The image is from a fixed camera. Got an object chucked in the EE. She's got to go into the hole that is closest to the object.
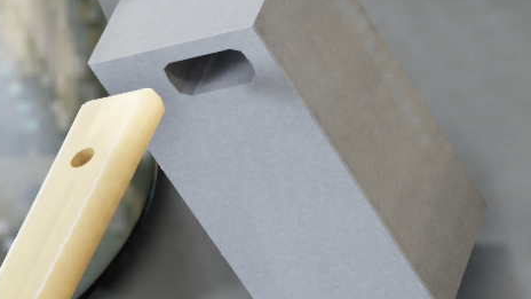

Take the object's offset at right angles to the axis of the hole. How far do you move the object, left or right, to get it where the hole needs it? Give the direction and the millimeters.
12.9 mm right
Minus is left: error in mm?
-12.9 mm
